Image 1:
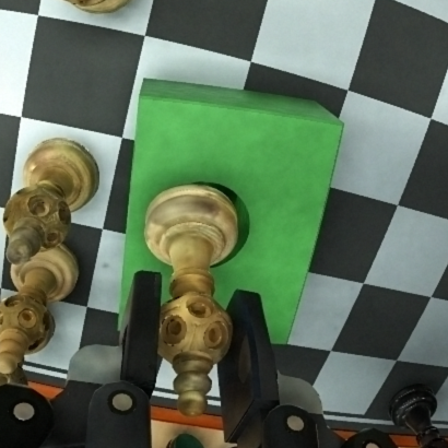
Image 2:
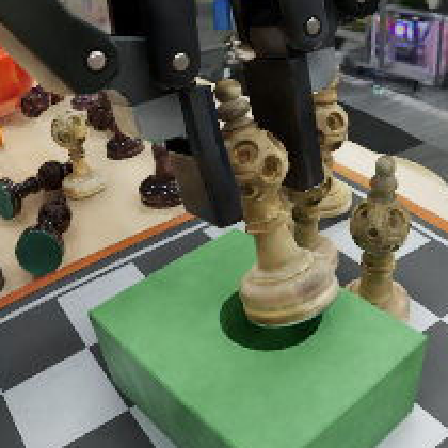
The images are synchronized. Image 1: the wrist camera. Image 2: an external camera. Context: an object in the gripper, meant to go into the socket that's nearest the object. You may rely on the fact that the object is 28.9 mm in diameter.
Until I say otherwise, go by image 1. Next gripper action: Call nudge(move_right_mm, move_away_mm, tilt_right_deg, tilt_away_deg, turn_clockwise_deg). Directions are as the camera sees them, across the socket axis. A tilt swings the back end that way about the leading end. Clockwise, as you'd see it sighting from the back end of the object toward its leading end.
nudge(3.0, 6.4, 4, -19, 0)
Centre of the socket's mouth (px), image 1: (202, 227)
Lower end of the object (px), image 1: (191, 216)
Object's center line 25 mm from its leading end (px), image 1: (192, 277)
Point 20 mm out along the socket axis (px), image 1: (206, 256)
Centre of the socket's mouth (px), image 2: (270, 313)
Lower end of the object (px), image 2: (293, 302)
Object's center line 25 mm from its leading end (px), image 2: (268, 226)
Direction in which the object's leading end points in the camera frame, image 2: [0.26, 0.84, 0.48]
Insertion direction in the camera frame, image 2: [0.00, 0.74, 0.68]
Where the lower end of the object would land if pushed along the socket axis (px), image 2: (293, 314)
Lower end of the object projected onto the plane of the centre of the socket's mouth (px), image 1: (190, 210)
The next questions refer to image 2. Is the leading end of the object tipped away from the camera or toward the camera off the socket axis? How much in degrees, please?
Toward, 14 degrees
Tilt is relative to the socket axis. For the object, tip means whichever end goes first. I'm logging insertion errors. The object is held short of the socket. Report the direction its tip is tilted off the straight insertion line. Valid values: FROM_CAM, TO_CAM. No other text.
TO_CAM
